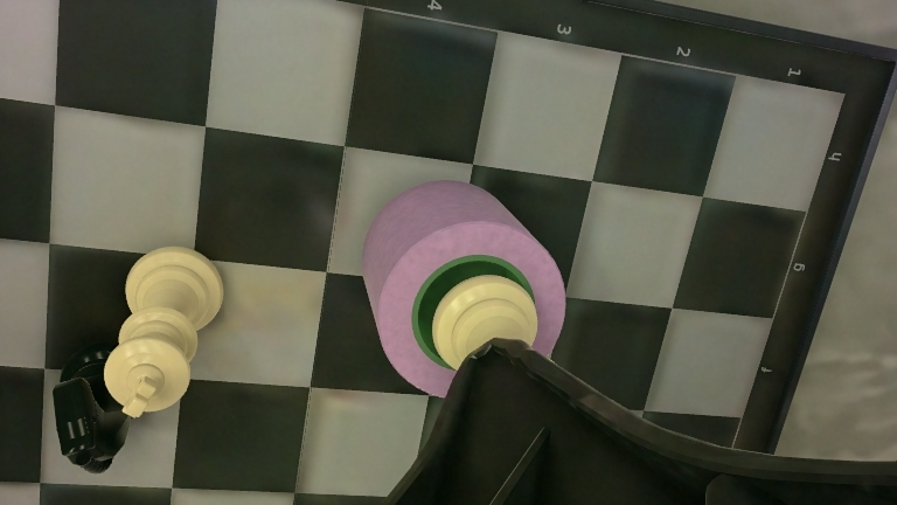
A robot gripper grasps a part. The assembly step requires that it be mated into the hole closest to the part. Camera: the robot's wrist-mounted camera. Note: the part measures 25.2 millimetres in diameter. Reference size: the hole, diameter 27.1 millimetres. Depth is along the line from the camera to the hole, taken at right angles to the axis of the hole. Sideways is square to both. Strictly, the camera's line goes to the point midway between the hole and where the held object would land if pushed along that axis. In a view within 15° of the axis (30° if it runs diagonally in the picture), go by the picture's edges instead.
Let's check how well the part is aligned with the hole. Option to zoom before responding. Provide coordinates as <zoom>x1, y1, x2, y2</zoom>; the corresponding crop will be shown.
<zoom>380, 190, 640, 450</zoom>
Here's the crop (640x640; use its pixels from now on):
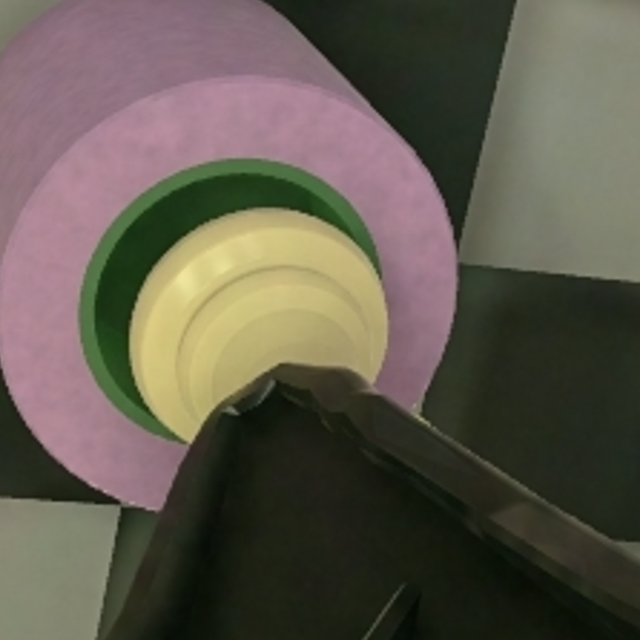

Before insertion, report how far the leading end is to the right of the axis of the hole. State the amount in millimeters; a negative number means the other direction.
+0.9

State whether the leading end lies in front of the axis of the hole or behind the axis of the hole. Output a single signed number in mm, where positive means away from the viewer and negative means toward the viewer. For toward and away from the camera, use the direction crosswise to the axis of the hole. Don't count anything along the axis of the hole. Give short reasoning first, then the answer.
Leading end at (253, 324), hole at (232, 306)
Gap along the axis ≈ 1.1 mm
Pushed straight in, it lands at (250, 319)
Its miss has a component of 21.0 px away from the viewer
Scale that way ≈ 9.29 px/mm
Offset = 21.0 / 9.29 = 2.3 mm
Answer: +2.3
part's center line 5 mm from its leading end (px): (267, 347)
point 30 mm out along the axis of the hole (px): (312, 447)
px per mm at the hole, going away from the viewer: 9.3
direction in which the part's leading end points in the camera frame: [-0.22, -0.36, 0.91]
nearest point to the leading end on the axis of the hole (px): (235, 310)
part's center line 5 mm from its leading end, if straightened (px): (265, 345)
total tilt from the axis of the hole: 3 degrees
